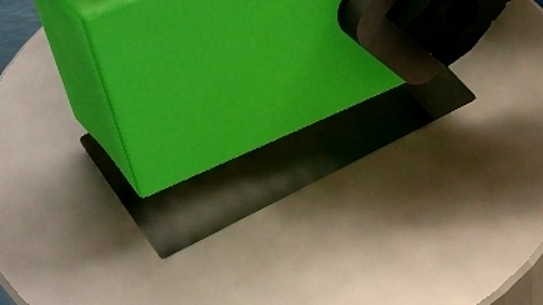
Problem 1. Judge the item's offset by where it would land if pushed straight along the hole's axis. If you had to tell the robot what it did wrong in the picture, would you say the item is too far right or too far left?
I'd say it's too far left.

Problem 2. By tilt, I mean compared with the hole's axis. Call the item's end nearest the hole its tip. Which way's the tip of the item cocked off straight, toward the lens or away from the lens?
Toward

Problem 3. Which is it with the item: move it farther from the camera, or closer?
Move it closer to the camera, 1 mm.

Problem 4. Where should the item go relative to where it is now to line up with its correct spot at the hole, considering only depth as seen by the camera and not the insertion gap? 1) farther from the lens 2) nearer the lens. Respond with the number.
2
